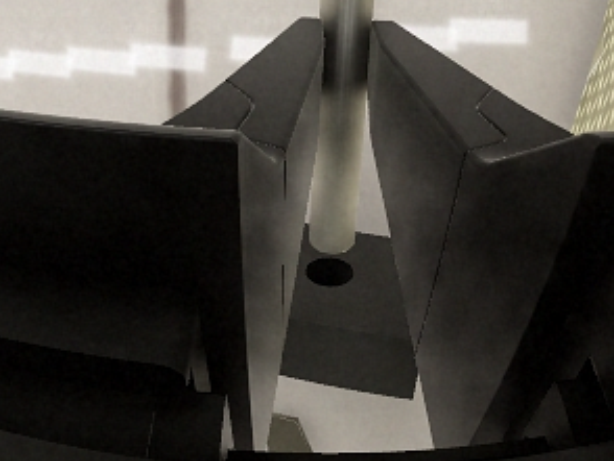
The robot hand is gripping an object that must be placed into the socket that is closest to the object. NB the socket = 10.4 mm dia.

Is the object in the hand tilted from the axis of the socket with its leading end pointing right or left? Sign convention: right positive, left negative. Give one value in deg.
0
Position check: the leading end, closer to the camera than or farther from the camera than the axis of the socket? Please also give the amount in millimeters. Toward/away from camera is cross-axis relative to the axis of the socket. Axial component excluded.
closer, 2.8 mm
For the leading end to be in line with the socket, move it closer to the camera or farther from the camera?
farther
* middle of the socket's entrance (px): [329, 271]
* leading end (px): [331, 242]
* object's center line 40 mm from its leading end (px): [342, 66]
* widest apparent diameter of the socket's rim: 49 px
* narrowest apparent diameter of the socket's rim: 29 px
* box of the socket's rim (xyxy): [305, 257, 353, 286]
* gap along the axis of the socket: 10.3 mm
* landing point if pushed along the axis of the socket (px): [329, 279]
